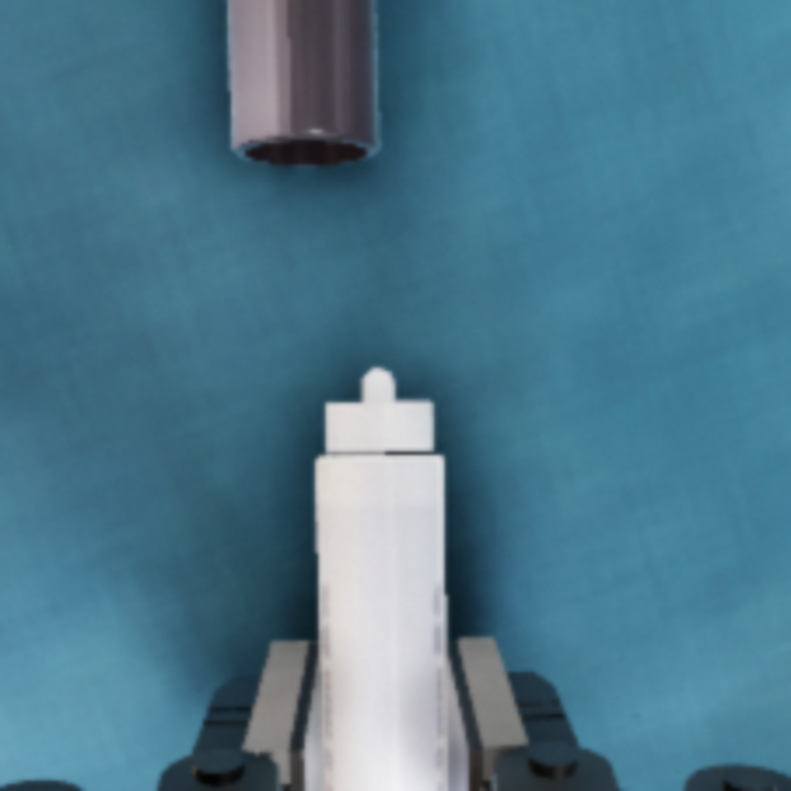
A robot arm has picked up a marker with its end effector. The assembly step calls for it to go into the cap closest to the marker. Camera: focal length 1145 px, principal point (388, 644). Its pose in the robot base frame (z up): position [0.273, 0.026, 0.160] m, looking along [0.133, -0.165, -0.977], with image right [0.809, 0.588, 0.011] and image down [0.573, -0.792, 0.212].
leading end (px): (378, 368)
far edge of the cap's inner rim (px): (308, 165)
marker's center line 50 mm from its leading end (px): (385, 743)
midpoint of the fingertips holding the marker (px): (384, 726)
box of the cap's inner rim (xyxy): [245, 139, 368, 165]
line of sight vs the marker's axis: 86°
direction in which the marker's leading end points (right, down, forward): [-0.02, -0.98, -0.17]

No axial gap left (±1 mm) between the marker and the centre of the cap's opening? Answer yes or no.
no

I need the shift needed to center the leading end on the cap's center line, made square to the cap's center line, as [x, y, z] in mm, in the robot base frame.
[-6.6, -5.0, 1.7]

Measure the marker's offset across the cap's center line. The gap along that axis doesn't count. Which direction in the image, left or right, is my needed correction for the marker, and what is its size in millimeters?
Left, 8.3 mm

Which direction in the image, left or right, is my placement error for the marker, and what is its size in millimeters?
Right, 8.3 mm

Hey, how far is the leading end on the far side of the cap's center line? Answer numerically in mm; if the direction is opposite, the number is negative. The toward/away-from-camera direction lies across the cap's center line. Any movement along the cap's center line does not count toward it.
1.5
